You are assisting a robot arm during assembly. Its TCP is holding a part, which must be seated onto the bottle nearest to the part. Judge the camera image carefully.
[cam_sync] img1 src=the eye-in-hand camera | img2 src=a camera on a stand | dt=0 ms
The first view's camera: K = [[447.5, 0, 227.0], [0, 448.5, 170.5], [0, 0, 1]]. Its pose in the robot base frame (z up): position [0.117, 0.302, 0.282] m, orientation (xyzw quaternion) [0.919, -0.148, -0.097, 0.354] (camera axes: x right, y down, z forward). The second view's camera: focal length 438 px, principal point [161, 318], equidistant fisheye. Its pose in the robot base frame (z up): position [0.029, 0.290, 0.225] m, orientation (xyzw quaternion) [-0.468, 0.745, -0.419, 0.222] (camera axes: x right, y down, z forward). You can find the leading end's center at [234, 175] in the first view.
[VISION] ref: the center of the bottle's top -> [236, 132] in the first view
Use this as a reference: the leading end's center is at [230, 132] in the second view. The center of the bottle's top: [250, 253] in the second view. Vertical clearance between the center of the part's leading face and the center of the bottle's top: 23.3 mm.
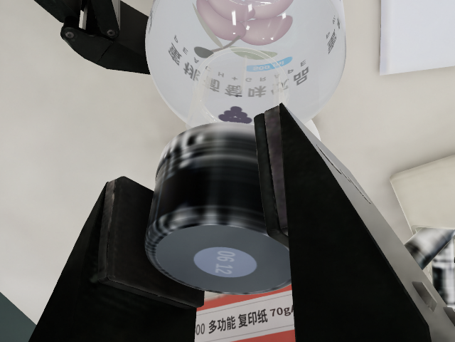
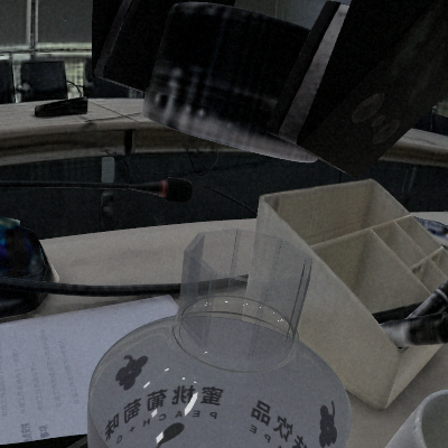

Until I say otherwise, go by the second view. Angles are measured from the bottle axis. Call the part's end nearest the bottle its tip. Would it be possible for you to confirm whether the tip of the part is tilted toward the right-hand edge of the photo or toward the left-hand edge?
It is tilted toward the left-hand edge.
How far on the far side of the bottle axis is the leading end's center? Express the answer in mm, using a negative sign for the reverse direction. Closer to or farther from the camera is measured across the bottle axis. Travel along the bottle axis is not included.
-1.5
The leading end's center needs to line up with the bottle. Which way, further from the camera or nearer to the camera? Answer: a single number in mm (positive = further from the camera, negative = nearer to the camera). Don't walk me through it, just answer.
1.5
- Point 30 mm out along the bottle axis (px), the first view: [228, 221]
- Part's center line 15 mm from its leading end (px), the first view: [227, 237]
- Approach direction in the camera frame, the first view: [0.07, -0.68, 0.73]
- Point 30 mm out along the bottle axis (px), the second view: [273, 101]
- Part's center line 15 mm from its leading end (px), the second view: [252, 52]
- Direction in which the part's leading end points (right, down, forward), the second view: [-0.21, 0.81, 0.55]
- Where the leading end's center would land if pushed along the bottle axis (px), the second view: [216, 251]
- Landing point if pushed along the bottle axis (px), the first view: [240, 110]
